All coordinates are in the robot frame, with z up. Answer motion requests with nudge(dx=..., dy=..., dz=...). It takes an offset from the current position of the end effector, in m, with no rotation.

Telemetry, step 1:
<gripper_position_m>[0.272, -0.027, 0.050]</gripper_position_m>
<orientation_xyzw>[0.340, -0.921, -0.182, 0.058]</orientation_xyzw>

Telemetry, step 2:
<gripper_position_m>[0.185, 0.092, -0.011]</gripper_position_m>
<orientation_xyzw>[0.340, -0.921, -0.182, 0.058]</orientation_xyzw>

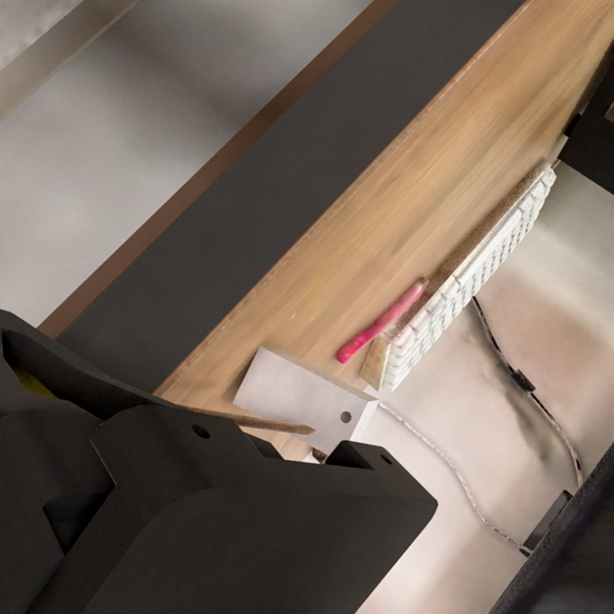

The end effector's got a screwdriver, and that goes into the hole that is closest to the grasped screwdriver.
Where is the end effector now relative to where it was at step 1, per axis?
[-0.087, 0.119, -0.061]

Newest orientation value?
[0.340, -0.921, -0.182, 0.058]

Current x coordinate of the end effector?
0.185 m
